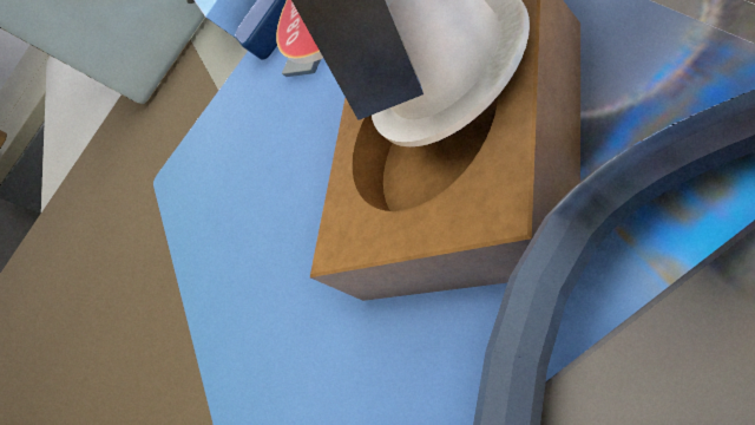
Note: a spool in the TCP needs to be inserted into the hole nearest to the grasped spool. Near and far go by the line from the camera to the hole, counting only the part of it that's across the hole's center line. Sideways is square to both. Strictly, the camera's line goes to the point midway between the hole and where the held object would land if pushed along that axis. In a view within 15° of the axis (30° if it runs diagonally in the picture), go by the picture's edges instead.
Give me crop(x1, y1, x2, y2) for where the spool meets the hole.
crop(340, 0, 730, 390)
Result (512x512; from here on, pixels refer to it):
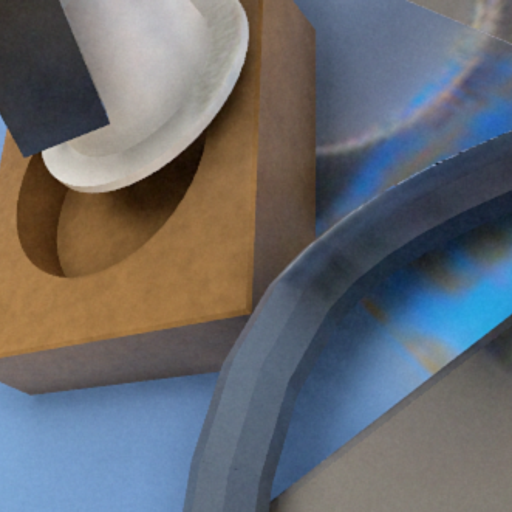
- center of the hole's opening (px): (103, 166)
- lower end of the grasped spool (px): (139, 87)
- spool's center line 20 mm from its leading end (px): (77, 24)
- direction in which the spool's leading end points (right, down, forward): [0.66, 0.45, 0.60]
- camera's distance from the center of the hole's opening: 16.6 cm
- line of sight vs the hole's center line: 52.2°
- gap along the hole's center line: 0.003 m
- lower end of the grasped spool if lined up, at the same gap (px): (93, 158)
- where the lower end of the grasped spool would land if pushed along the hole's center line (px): (148, 96)
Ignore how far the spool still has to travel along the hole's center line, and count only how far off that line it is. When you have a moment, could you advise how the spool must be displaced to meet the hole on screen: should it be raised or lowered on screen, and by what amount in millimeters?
Lowered, 17 mm
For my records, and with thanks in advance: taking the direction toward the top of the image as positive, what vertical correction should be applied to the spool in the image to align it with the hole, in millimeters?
-17 mm
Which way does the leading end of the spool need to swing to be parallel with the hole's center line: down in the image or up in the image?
up
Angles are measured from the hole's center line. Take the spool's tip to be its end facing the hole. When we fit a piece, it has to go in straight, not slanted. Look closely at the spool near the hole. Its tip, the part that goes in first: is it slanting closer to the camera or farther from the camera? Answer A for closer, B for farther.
A
